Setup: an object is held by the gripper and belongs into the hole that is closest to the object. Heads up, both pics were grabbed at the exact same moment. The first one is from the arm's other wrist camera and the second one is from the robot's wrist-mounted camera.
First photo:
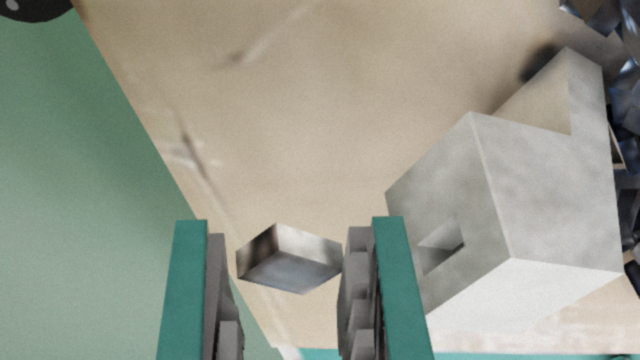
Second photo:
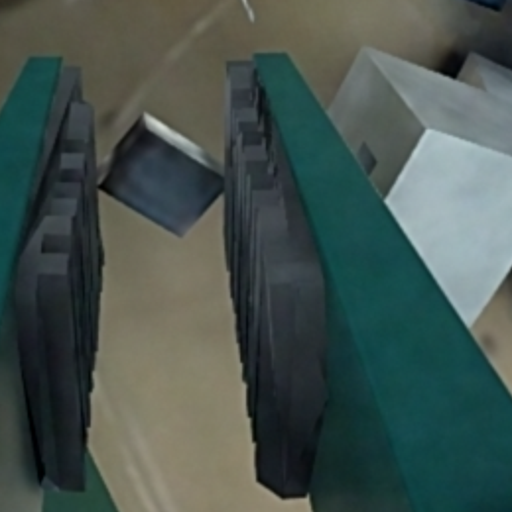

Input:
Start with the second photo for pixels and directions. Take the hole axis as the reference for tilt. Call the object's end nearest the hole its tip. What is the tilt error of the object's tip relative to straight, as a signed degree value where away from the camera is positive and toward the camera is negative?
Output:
+5°

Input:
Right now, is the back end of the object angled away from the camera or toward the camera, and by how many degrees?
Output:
Toward the camera, 5 degrees

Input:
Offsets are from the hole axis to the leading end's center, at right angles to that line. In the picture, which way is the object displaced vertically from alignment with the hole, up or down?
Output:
Down

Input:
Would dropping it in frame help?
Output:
No

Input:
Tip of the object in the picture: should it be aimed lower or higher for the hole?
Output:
higher

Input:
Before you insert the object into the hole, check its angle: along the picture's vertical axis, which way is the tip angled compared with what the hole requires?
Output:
Down
